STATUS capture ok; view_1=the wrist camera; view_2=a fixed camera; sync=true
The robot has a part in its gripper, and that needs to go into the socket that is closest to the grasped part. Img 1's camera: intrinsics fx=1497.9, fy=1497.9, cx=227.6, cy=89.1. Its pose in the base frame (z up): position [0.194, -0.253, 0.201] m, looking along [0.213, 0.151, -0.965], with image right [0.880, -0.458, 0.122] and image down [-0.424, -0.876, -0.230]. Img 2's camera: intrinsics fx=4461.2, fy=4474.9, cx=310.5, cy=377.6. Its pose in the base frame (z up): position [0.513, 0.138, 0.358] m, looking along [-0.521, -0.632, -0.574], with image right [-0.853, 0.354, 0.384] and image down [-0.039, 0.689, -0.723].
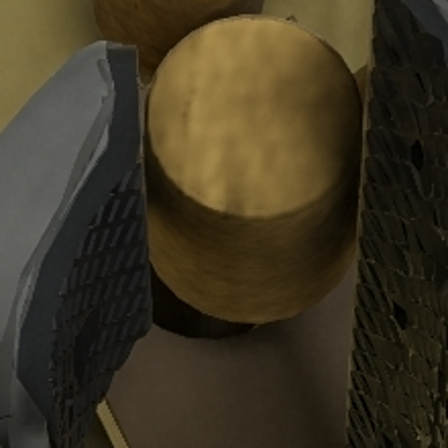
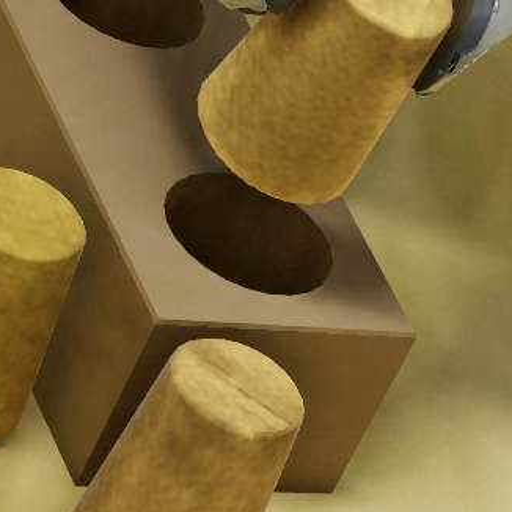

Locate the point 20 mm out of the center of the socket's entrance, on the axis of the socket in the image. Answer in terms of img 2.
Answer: (308, 115)
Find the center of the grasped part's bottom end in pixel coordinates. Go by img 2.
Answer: (273, 137)
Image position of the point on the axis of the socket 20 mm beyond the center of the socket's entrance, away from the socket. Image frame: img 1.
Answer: (230, 202)
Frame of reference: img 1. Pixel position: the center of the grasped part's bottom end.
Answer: (251, 213)
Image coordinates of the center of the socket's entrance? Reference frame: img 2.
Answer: (248, 233)
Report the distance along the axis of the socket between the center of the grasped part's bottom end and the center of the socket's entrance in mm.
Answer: 14.8 mm
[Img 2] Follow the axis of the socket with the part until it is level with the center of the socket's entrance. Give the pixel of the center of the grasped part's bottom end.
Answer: (229, 224)
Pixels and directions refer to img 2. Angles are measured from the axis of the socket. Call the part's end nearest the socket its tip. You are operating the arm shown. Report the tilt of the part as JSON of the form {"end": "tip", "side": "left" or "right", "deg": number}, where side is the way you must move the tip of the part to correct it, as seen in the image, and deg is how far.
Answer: {"end": "tip", "side": "right", "deg": 9}
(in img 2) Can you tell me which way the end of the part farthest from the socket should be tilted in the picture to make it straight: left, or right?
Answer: Left
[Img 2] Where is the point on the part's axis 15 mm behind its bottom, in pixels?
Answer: (331, 61)
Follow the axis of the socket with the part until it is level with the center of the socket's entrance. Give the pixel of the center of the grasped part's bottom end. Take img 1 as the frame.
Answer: (232, 233)
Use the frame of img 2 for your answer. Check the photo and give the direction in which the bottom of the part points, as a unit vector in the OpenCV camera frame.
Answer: [-0.49, 0.59, 0.64]
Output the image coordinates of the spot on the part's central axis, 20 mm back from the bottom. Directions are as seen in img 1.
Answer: (252, 152)
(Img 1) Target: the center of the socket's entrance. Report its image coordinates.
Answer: (208, 231)
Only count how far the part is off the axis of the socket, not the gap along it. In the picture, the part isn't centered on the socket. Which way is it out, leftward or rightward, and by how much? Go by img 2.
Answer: Leftward, 2.7 mm
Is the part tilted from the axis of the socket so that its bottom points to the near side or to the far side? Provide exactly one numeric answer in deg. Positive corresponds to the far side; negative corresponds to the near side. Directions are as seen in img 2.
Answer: 6
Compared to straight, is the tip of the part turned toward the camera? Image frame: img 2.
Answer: No
